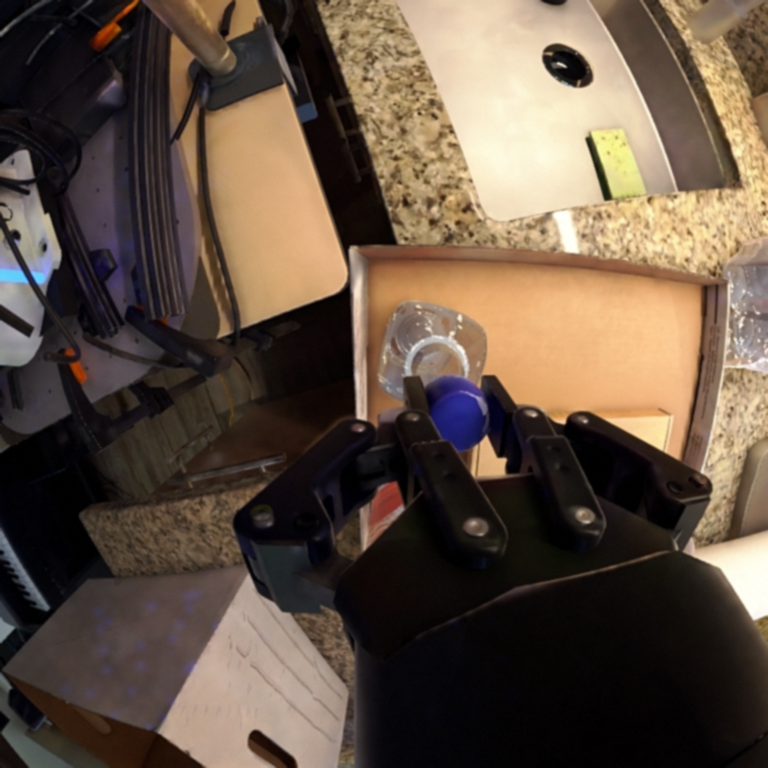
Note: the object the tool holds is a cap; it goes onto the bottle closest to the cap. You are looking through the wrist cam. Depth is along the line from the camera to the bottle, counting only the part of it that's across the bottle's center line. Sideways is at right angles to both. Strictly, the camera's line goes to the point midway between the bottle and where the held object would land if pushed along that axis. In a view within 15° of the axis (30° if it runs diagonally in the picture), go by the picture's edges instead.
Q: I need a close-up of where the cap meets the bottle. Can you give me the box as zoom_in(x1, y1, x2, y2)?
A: zoom_in(380, 330, 530, 480)
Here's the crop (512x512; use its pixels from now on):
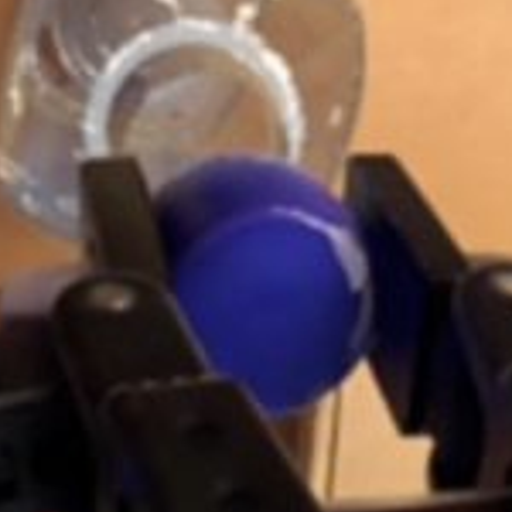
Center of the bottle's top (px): [207, 157]
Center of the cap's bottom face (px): [236, 254]
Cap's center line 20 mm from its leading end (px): [268, 312]
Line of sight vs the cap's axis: 23°
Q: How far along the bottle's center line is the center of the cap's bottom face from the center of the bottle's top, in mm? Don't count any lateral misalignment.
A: Unclear from nearly end-on: about 3 to 21 mm. A side view would help.
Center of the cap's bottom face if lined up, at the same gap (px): [213, 169]
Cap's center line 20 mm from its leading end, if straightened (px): [256, 302]
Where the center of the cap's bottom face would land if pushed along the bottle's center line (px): [229, 239]
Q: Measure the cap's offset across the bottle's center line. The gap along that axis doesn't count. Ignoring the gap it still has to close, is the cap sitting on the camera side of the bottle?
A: No
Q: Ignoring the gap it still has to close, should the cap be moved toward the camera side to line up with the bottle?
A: Yes
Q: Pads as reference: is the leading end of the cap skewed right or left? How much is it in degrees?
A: Left, 1°
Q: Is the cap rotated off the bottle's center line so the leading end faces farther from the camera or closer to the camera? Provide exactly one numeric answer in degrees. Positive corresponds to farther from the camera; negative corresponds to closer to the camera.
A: -5
